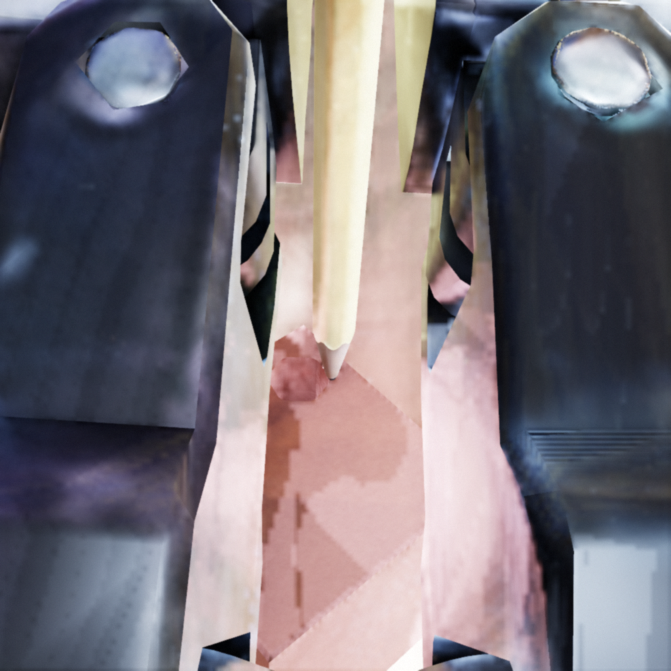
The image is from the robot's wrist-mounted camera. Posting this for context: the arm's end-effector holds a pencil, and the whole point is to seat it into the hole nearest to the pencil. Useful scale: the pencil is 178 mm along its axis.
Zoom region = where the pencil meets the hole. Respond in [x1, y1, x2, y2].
[250, 260, 440, 450]
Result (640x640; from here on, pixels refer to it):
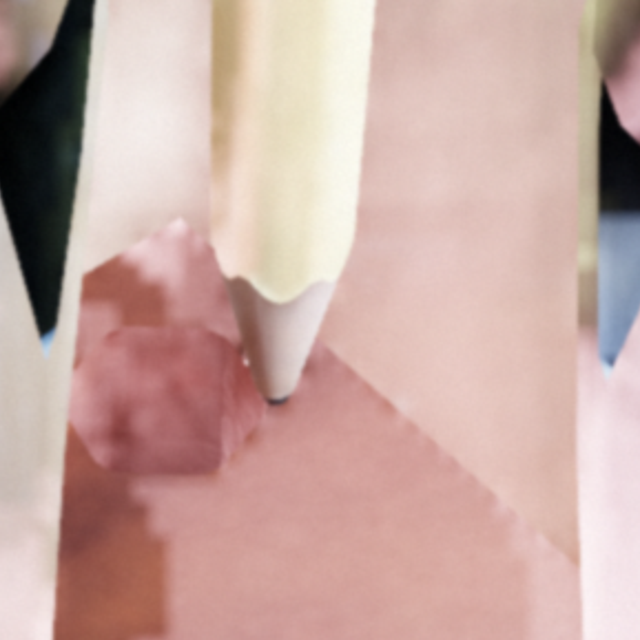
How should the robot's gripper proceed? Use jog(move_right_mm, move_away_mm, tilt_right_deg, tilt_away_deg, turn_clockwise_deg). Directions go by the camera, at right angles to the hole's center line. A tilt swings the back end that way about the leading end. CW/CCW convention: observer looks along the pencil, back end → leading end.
jog(-6.4, 0.2, 1, 9, 0)
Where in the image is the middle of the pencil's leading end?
(274, 395)
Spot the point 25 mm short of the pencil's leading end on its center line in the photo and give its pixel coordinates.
(286, 137)
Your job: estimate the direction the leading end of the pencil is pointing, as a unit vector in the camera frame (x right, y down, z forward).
[-0.03, 0.56, 0.83]
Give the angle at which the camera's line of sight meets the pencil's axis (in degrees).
31°
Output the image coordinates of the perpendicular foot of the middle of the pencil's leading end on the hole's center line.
(163, 387)
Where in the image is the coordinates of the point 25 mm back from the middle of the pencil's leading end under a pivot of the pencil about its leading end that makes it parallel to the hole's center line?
(296, 77)
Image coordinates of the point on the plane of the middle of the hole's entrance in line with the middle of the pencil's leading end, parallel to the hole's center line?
(273, 406)
